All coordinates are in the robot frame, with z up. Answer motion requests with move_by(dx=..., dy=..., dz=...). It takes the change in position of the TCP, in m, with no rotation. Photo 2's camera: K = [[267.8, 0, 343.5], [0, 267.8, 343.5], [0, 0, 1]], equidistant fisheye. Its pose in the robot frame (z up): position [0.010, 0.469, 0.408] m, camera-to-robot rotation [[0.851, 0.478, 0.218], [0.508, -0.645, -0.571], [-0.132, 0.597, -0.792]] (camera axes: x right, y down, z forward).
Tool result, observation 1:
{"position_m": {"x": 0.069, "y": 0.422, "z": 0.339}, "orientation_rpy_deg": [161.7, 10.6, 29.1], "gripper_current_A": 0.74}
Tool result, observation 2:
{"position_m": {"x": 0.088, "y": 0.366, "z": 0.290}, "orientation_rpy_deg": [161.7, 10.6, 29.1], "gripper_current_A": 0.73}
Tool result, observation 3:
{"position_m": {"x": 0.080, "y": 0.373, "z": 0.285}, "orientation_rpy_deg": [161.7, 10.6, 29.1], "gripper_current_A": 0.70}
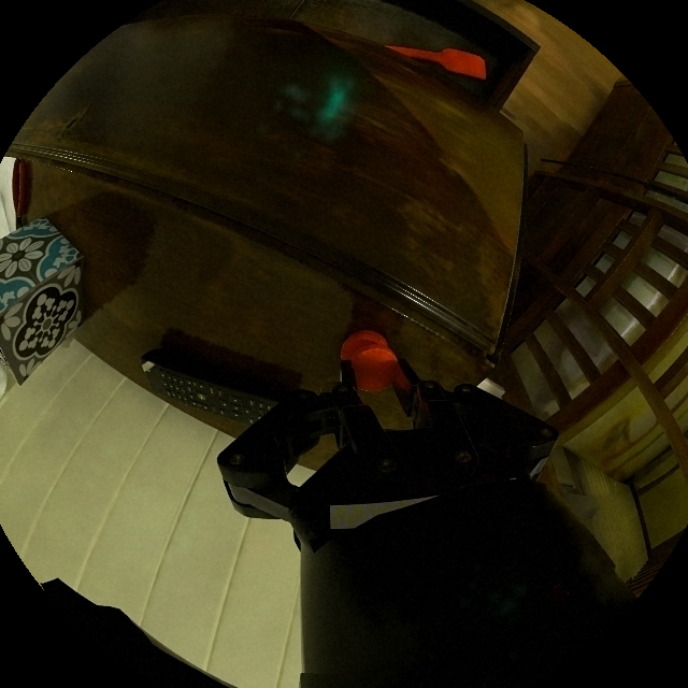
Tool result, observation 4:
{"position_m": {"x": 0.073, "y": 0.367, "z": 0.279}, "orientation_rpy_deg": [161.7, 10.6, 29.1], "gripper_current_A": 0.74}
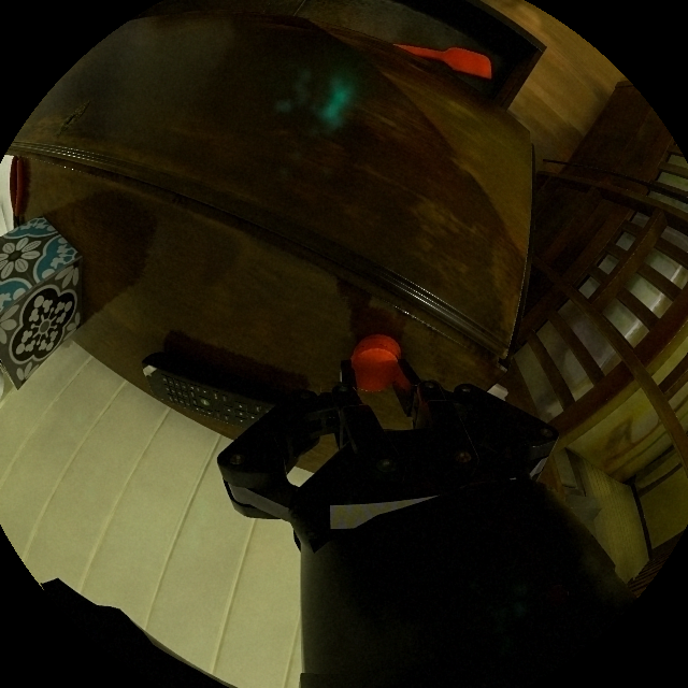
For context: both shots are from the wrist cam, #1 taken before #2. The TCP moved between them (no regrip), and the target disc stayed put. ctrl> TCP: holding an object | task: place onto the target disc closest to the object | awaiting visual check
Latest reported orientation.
[161.7, 10.6, 29.1]

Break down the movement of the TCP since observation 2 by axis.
{"x": -0.015, "y": 0.001, "z": -0.011}

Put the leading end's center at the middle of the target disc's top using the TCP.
move_by(dx=0.003, dy=-0.002, dz=-0.007)
